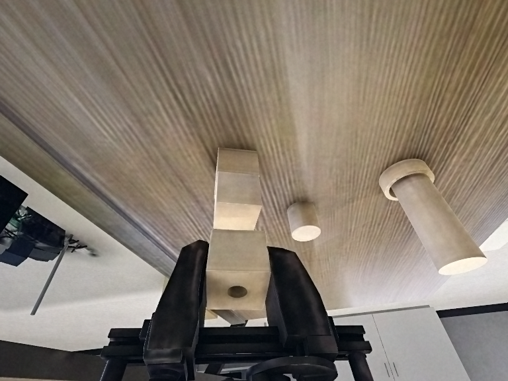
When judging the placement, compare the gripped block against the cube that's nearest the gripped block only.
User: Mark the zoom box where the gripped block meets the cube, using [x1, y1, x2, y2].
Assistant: [140, 130, 350, 340]
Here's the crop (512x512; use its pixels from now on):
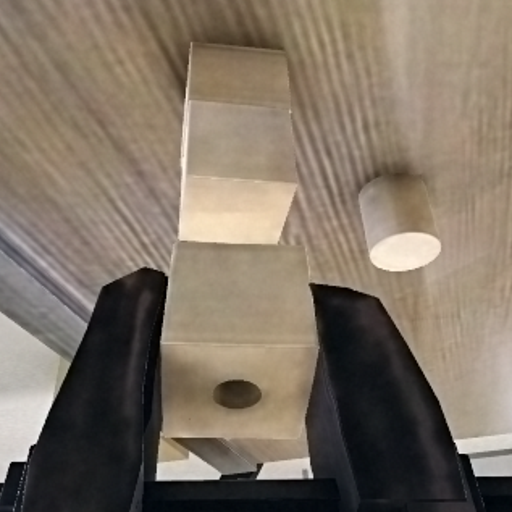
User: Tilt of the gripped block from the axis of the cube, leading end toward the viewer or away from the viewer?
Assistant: away
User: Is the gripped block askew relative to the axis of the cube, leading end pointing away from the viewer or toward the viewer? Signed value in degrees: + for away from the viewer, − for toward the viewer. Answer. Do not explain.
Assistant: 15
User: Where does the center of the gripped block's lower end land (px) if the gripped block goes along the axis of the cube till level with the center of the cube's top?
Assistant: (234, 193)
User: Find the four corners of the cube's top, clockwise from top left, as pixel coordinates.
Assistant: (184, 177), (299, 184), (277, 246), (177, 241)
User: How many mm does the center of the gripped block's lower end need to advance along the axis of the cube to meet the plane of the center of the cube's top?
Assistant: 27.4 mm
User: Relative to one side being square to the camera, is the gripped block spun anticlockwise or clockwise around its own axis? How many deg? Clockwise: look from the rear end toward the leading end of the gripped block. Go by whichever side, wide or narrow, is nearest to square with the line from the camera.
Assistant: 4 deg clockwise
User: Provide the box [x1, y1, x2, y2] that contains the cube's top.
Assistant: [177, 177, 299, 246]
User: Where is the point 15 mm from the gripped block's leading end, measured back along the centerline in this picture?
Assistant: (235, 342)
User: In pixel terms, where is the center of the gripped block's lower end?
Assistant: (236, 288)
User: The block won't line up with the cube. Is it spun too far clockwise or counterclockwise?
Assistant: It's spun 4° too far counterclockwise.
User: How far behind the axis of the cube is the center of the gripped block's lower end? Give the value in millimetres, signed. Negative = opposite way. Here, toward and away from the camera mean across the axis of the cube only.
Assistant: -9.7
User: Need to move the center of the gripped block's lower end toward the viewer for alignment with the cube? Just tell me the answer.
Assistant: no
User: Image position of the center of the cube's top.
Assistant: (235, 214)
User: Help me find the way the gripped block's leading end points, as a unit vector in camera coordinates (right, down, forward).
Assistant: [-0.05, -0.56, 0.83]
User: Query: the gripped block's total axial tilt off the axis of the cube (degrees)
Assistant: 15
